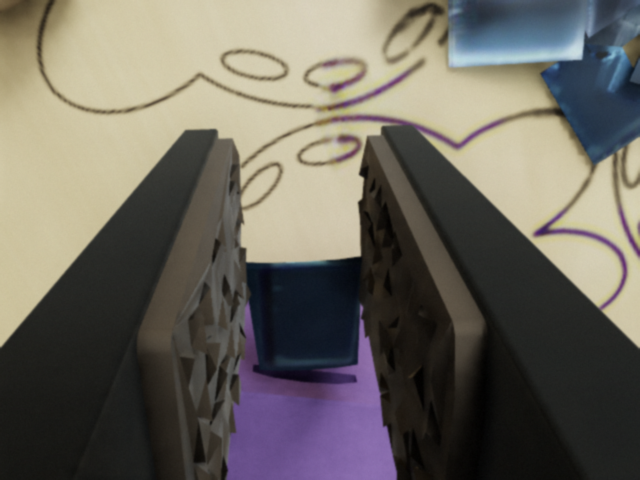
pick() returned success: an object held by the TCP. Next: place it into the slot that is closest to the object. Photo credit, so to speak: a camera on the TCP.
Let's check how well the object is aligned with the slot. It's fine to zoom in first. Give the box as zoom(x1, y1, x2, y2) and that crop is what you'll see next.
zoom(150, 160, 470, 480)
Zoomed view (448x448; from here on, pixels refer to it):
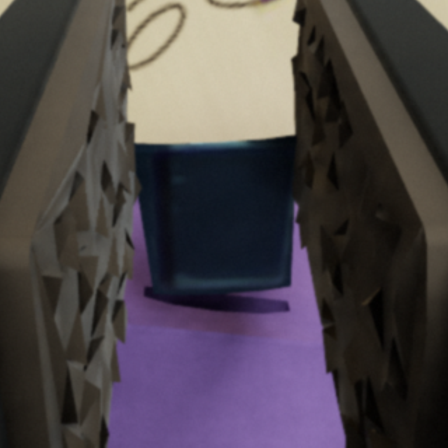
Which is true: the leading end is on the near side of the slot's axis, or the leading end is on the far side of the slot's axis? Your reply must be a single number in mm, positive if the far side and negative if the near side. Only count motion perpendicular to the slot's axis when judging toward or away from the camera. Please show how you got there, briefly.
Leading end at (222, 289), slot at (217, 302)
Gap along the axis ≈ 5.2 mm
Pushed straight in, it lands at (215, 326)
Its miss has a component of 24.4 px to the near side
Scale that way ≈ 5.08 px/mm
Offset = 24.4 / 5.08 = 4.8 mm
Answer: -4.8
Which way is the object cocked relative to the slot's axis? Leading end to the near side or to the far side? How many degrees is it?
23 degrees to the far side
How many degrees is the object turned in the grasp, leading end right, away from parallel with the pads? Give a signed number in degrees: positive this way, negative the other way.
1
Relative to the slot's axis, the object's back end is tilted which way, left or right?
Left
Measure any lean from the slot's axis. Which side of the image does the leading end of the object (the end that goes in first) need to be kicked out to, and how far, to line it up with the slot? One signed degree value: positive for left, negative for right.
8°
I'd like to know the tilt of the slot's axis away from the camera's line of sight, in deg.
55
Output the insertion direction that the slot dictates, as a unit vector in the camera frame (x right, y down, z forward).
[-0.16, 0.91, 0.39]
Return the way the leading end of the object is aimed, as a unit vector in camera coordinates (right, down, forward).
[0.02, 0.70, 0.71]
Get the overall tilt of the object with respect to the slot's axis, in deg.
25
